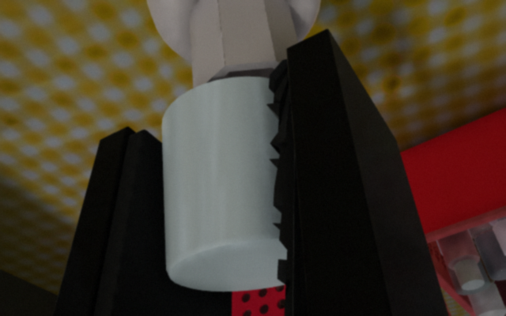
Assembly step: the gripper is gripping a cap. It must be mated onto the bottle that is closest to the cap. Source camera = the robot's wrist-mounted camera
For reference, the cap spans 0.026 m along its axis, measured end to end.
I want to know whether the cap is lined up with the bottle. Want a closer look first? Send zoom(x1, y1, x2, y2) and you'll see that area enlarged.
zoom(90, 0, 390, 300)
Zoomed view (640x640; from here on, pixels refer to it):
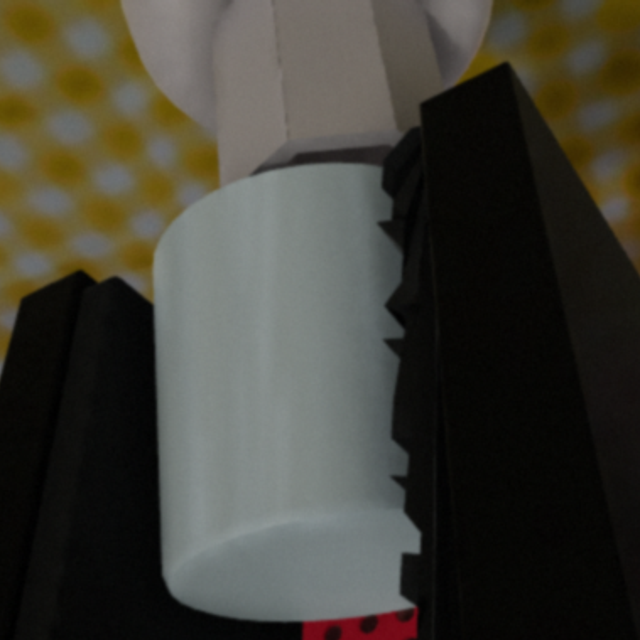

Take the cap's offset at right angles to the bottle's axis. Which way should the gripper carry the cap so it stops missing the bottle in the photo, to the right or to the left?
It should carry it to the right.

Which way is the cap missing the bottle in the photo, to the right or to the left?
It's missing it to the left.

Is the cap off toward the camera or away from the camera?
away from the camera

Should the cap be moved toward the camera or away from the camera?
toward the camera

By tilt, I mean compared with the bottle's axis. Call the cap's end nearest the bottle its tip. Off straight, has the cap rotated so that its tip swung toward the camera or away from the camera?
Toward the camera

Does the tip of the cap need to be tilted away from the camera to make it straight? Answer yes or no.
yes

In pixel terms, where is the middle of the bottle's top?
[345, 223]

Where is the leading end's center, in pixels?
[315, 260]

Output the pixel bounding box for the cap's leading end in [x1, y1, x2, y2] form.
[154, 159, 473, 338]

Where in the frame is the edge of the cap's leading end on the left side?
[156, 281]

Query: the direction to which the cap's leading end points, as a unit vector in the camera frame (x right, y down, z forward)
[-0.12, -0.87, 0.48]

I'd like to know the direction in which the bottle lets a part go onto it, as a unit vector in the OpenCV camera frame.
[-0.11, -0.80, 0.59]

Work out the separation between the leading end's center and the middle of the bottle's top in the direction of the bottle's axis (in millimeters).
2 mm

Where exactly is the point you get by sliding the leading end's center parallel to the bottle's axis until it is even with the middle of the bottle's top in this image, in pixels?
[313, 243]
